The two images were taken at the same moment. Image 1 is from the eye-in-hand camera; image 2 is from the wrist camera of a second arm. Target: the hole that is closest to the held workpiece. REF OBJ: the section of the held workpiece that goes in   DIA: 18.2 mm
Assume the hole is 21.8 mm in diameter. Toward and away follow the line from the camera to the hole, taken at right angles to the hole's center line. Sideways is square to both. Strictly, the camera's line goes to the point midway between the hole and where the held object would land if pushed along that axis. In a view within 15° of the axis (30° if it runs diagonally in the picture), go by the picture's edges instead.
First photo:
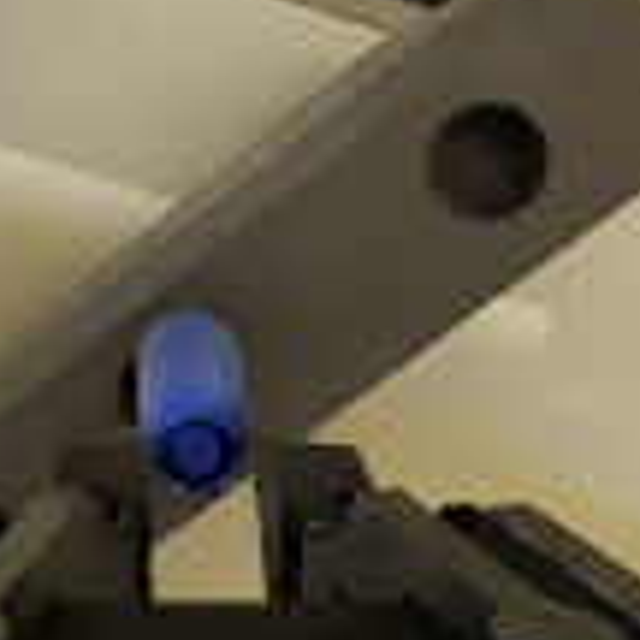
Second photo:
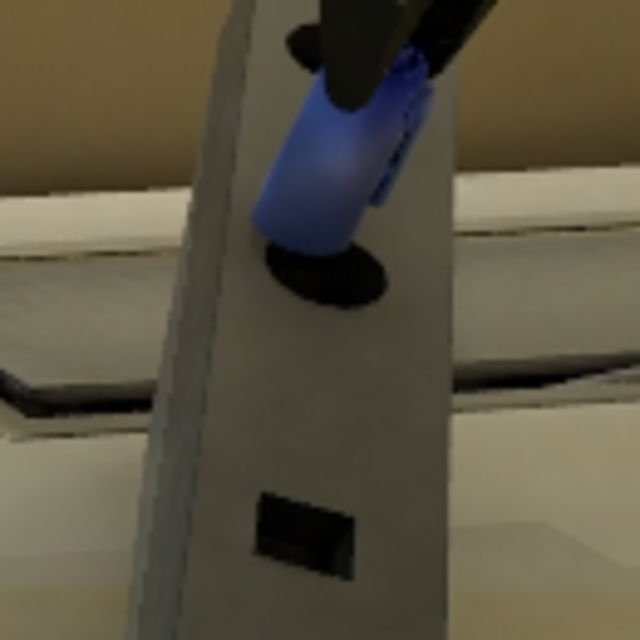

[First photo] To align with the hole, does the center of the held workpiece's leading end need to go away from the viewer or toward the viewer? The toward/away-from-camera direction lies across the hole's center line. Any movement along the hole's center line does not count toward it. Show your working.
The first photo: leading end at (188, 355), hole at (174, 396)
The second photo: leading end at (300, 226), hole at (325, 268)
Let g be the gap along the axis, d the offset away from the first photo's camera, and s the offset to the right in the first photo
s ≈ 2.8 mm
In the first photo it looks -7.5 mm out along the axis: 0.38 g + 0.92 d - 0.01 s = -7.5
In the second photo it looks 5.9 mm out along the axis: 0.78 g - 0.26 d + 0.58 s = 5.9
Solving: g = 2.4 mm, d = -9.1 mm
Final answer: Away

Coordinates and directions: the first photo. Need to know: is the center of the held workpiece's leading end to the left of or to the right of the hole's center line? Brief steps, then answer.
Leading end at (188, 355), hole at (174, 396)
Gap along the axis ≈ 2.5 mm
Pushed straight in, it lands at (187, 350)
Its miss has a component of 15.2 px to the right
Scale that way ≈ 5.35 px/mm
Offset = 15.2 / 5.35 = 2.8 mm
Final answer: Right
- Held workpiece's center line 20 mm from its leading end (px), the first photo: (192, 396)
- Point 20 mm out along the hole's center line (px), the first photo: (174, 440)
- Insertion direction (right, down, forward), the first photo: [0.03, -0.25, 0.97]
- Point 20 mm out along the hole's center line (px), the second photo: (363, 193)
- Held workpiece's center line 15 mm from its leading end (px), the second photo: (328, 169)
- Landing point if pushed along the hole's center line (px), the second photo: (296, 235)

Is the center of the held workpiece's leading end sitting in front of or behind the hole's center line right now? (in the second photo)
Behind

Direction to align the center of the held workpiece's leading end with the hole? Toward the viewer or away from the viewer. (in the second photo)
Toward
